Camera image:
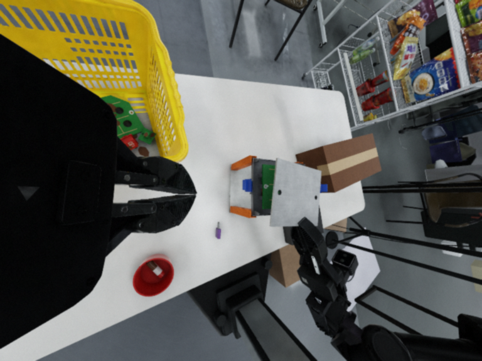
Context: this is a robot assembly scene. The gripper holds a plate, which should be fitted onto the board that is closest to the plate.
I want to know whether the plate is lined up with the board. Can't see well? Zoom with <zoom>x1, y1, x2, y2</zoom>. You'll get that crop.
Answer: <zoom>220, 120, 330, 230</zoom>
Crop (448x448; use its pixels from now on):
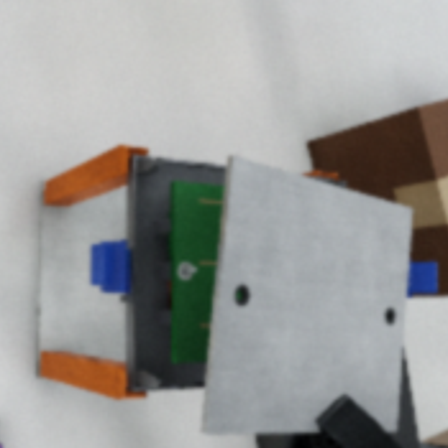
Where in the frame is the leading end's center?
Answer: (316, 306)
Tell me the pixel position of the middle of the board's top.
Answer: (267, 273)
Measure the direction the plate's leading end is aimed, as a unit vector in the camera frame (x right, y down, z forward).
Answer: [-0.52, 0.01, 0.86]
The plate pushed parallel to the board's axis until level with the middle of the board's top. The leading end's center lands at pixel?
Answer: (257, 305)
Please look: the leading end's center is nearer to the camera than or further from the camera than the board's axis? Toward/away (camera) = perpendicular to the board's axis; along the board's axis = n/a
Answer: nearer
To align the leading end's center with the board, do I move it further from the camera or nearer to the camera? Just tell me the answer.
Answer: further
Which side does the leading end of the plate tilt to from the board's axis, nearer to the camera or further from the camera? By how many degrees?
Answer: 7 deg nearer
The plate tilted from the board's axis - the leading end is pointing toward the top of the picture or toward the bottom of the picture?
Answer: up
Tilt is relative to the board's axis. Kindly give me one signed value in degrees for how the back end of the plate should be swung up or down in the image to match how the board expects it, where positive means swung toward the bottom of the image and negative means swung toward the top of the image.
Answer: -4°
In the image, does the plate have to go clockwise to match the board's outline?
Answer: No.
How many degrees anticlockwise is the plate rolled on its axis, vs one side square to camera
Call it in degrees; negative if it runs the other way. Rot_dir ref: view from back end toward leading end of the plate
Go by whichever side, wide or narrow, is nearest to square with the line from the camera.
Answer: -2
